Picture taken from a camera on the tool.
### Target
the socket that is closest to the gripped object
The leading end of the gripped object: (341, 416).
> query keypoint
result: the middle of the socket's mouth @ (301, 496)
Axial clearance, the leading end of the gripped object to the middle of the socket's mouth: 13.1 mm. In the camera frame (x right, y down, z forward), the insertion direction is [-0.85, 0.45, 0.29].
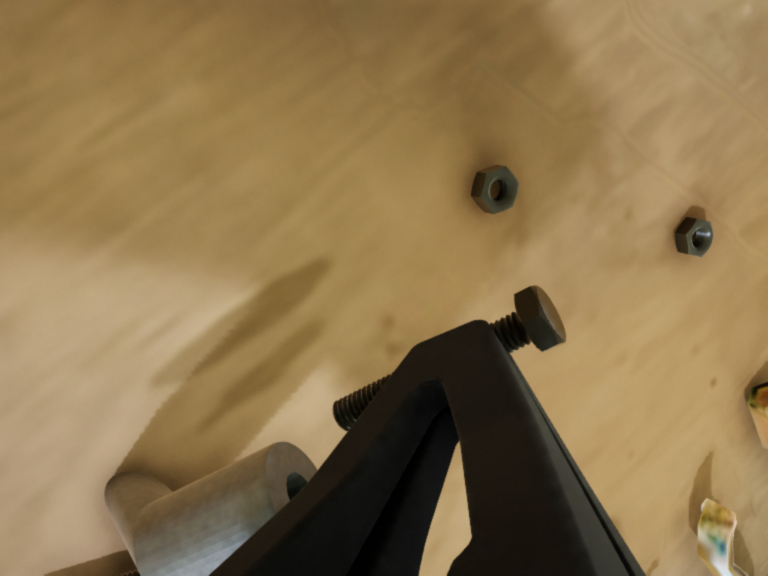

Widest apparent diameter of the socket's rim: 52 px
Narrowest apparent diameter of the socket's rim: 24 px
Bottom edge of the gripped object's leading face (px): (348, 432)
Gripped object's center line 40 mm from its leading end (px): (545, 315)
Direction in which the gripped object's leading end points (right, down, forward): [-0.82, 0.45, 0.35]
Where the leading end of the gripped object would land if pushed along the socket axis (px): (280, 446)
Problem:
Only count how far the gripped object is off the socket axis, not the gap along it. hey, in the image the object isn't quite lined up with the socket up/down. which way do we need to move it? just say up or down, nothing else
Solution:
down
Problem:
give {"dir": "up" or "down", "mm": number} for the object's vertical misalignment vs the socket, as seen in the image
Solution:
{"dir": "up", "mm": 10}
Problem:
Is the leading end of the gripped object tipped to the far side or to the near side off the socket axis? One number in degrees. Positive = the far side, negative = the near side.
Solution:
+3.9
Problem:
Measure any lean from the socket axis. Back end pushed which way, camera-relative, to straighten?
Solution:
Away from the camera.
